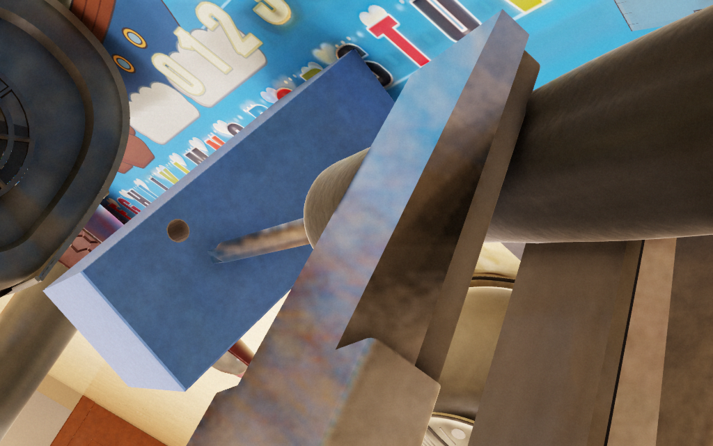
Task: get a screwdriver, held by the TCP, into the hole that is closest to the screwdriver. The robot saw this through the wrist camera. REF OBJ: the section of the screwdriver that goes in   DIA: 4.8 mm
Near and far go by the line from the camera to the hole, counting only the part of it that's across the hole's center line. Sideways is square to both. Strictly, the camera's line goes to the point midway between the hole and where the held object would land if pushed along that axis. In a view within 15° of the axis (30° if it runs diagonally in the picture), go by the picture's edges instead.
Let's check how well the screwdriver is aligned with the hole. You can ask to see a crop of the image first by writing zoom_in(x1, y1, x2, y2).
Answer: zoom_in(150, 180, 280, 310)
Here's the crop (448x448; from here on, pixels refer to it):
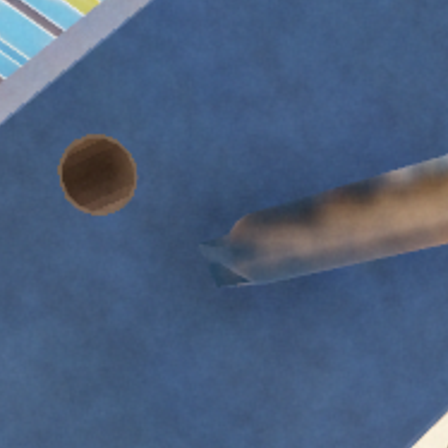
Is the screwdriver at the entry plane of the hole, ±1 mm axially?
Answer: No
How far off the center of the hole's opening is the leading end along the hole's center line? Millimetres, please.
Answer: 16.3 mm
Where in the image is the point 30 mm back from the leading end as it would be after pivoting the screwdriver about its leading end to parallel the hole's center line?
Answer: [379, 202]
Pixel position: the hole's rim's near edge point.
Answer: [64, 188]
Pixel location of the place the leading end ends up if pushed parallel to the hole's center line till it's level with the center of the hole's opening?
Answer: [138, 285]
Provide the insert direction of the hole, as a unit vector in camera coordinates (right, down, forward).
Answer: [-0.48, 0.15, 0.87]
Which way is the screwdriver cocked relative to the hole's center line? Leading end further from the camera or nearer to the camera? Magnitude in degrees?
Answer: Further, 2.3 degrees
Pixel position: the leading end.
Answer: [212, 260]
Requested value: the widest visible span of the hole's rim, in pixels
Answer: 76 px
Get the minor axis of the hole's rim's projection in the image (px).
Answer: 70 px
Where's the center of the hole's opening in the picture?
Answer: [98, 174]
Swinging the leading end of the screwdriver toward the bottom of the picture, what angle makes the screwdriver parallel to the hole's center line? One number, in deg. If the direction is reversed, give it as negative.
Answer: 1.4
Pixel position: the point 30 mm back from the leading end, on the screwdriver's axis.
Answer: [366, 221]
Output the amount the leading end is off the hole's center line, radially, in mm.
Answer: 8.6 mm
